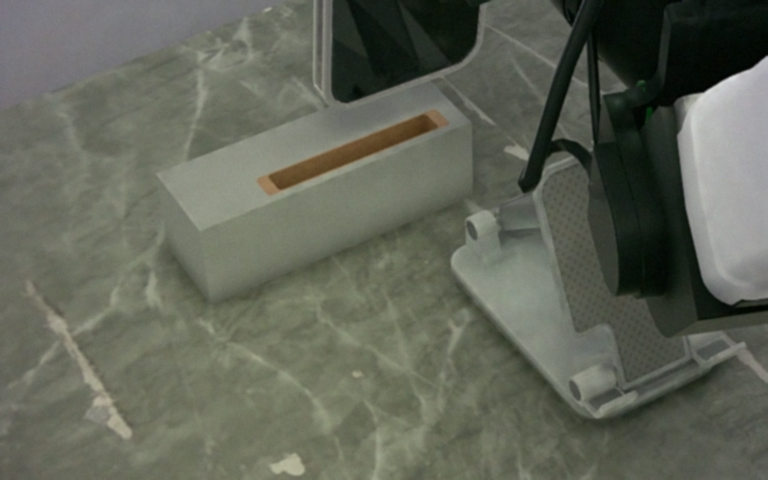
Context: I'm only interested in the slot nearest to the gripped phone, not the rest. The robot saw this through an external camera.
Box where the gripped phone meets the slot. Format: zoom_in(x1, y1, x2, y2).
zoom_in(150, 0, 580, 430)
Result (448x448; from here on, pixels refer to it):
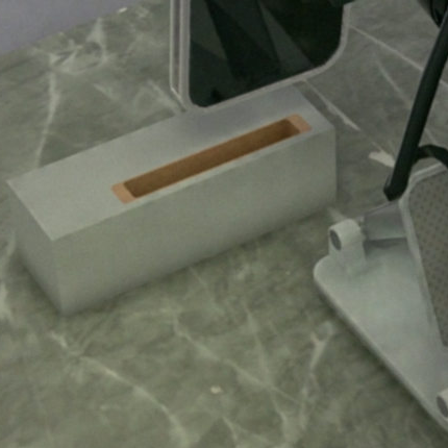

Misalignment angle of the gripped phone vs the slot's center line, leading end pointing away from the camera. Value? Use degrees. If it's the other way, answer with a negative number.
+4

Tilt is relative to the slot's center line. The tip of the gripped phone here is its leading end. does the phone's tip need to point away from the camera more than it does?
no

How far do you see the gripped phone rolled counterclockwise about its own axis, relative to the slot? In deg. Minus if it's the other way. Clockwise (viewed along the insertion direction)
0

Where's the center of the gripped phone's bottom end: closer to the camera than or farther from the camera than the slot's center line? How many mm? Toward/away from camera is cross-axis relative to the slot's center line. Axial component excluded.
7.5 mm farther

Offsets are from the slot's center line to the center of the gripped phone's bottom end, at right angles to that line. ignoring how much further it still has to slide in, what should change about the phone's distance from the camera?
make it closer
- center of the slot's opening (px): [212, 157]
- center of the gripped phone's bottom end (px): [258, 87]
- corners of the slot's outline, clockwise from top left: [121, 183], [286, 118], [301, 132], [135, 198]
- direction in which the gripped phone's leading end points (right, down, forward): [-0.04, 0.69, 0.72]
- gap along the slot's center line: 28.5 mm
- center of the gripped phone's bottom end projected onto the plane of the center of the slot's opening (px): [261, 143]
